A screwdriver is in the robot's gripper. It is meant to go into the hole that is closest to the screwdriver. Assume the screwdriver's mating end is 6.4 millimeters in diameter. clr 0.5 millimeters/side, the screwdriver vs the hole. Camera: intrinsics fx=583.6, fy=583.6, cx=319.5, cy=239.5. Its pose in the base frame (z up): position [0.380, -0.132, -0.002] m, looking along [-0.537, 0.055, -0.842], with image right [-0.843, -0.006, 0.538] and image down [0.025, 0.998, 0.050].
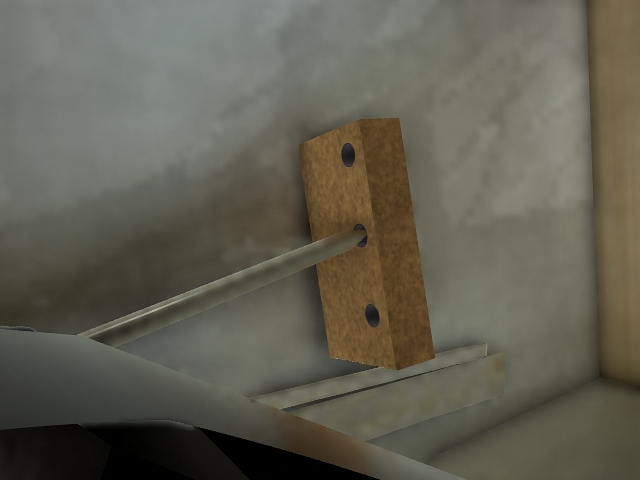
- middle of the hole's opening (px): (360, 235)
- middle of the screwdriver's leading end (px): (365, 232)
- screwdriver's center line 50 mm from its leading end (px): (232, 287)
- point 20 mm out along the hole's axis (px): (309, 243)
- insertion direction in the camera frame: [0.84, -0.14, 0.53]
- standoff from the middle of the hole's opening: 1.2 mm
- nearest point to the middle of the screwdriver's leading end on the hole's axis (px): (357, 236)
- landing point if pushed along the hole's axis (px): (368, 232)

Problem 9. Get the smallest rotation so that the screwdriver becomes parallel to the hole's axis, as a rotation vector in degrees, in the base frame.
[0, 2, -10]

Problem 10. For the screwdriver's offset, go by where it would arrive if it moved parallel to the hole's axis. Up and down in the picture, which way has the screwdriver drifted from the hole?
Up

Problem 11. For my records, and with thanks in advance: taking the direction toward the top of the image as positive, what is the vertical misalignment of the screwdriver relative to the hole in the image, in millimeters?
+0.6 mm

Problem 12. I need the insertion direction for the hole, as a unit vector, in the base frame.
[-0.99, -0.11, 0.00]

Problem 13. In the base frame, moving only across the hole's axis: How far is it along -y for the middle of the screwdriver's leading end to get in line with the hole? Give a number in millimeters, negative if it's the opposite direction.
-1.2

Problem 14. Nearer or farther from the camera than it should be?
nearer

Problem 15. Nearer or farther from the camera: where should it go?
farther

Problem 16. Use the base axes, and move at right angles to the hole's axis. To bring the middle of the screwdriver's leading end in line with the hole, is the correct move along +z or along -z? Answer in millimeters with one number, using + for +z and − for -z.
-4.5

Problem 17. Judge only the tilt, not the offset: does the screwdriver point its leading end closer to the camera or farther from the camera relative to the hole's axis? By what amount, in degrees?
0°
